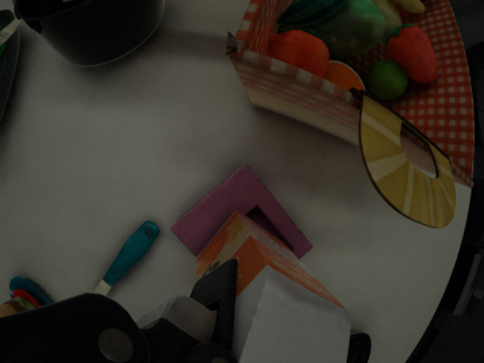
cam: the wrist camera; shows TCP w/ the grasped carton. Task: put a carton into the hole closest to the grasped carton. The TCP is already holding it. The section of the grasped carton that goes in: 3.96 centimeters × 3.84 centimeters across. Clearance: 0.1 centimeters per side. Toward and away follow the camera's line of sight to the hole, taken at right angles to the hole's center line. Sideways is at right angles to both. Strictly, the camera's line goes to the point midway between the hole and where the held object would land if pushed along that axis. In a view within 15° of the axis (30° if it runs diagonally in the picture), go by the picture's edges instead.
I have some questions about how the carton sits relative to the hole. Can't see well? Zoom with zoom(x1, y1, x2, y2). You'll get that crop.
zoom(120, 93, 390, 363)
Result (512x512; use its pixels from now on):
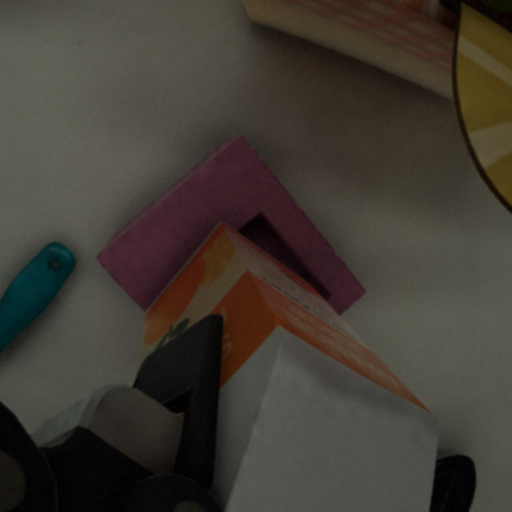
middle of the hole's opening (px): (250, 295)
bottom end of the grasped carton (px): (229, 298)
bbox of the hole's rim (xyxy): [162, 209, 332, 369]
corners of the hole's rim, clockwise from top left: (162, 291), (261, 209), (332, 295), (240, 369)
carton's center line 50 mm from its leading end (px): (260, 385)
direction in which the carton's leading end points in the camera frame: [-0.14, -0.07, 0.99]
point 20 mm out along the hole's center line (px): (263, 319)
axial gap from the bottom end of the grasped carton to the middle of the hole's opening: 1 mm
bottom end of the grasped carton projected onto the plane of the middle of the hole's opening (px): (228, 297)
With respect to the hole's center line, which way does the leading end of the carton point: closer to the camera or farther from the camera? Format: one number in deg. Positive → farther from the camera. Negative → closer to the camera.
-1.6
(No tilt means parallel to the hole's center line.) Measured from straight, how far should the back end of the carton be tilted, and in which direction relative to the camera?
1.6°, toward the camera
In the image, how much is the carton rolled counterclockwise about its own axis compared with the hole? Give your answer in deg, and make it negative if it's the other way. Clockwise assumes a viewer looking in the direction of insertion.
12.0
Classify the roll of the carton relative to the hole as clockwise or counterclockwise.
counterclockwise
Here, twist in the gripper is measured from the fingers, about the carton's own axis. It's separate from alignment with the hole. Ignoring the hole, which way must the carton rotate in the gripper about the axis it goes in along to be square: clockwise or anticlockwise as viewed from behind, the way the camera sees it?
clockwise
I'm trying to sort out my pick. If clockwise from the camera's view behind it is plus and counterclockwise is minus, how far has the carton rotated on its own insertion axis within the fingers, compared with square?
-8.5°
